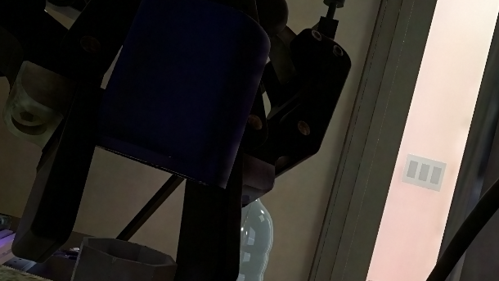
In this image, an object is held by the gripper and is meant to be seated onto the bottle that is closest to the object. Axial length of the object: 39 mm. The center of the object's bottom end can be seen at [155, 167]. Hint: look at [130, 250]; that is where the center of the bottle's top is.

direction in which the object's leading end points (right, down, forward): [-0.33, 0.94, -0.10]
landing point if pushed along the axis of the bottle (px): [131, 251]
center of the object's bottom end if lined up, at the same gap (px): [154, 166]
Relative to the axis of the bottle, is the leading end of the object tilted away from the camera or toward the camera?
toward
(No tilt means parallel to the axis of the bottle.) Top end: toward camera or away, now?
away
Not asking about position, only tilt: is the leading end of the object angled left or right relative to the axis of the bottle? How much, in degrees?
left, 4°
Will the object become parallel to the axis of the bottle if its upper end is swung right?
no
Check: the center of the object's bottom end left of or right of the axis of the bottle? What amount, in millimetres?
right, 0.4 mm
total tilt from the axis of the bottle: 4°
